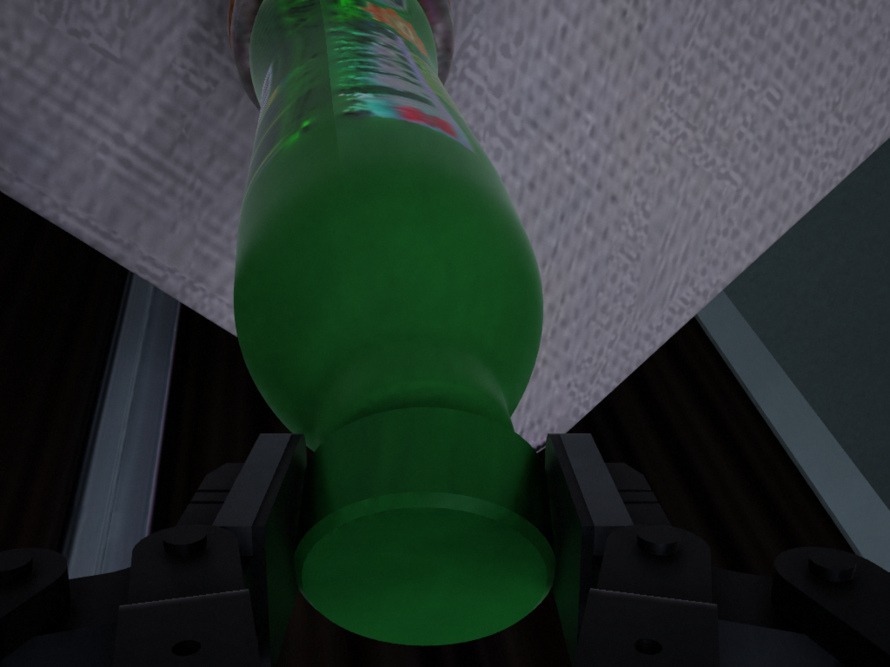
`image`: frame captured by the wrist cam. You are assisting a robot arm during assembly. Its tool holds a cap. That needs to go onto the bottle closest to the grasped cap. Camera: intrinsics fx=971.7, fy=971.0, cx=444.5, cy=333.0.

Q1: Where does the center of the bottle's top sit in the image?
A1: (420, 468)
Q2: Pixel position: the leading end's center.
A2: (425, 490)
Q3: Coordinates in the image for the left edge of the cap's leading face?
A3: (306, 498)
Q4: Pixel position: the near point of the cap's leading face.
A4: (407, 407)
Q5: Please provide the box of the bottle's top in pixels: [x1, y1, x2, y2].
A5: [322, 389, 516, 540]
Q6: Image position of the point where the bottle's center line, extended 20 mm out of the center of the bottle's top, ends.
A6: (437, 555)
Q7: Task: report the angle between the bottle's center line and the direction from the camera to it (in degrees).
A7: 41°
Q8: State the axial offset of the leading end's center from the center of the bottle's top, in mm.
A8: 5.1 mm
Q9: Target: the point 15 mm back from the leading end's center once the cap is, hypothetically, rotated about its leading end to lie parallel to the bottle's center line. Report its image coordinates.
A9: (438, 556)
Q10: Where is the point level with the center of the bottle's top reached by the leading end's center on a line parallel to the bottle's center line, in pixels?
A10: (421, 470)
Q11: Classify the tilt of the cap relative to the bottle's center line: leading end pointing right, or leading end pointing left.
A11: right
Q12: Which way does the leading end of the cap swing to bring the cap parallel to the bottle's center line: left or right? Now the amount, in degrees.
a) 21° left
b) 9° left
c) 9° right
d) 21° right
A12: b
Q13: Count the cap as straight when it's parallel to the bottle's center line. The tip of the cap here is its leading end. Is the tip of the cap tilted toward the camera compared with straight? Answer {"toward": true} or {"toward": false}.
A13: {"toward": true}
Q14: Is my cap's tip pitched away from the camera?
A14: No.
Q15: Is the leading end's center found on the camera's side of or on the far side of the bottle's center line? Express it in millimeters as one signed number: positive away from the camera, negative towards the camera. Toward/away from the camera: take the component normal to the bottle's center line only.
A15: 0.3
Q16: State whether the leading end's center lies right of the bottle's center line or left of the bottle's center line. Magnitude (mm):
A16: right, 0.1 mm
